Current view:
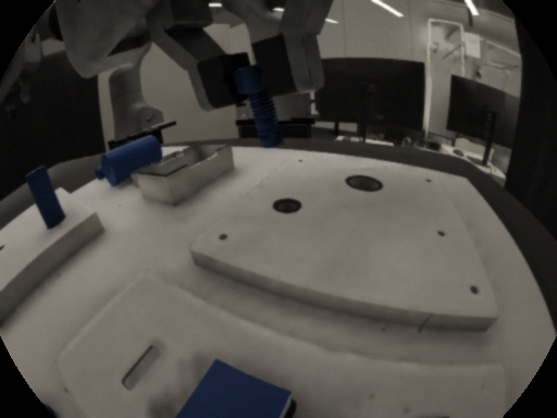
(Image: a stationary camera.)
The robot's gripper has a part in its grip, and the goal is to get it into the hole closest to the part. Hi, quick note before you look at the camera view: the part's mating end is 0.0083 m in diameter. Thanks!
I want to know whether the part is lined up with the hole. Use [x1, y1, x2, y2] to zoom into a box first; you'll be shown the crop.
[150, 60, 370, 280]
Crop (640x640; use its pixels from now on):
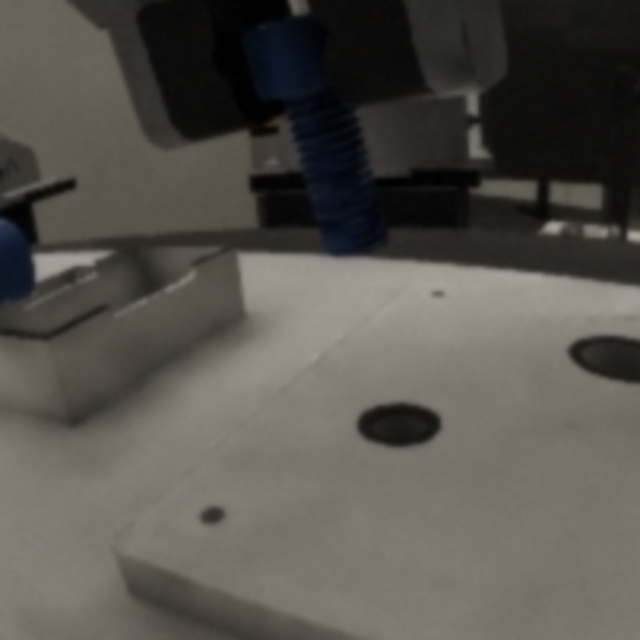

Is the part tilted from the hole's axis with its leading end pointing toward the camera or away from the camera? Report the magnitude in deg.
Away, 5°

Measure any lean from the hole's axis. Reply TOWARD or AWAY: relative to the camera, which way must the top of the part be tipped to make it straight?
AWAY

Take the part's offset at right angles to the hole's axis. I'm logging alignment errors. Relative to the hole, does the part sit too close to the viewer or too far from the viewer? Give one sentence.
It sits too close to the viewer.

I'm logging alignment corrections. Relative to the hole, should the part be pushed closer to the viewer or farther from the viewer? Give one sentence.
It should be pushed farther from the viewer.

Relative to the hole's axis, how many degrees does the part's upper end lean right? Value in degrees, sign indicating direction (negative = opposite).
-10

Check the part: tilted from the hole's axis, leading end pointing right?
Yes

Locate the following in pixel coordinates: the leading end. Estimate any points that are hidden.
(357, 246)

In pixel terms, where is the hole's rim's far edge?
(397, 409)

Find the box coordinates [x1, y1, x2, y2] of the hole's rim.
[369, 409, 428, 438]

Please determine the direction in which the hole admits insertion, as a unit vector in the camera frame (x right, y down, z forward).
[0.05, 0.85, 0.52]

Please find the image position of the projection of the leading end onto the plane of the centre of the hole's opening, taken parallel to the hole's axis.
(369, 446)

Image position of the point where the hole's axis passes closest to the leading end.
(392, 234)
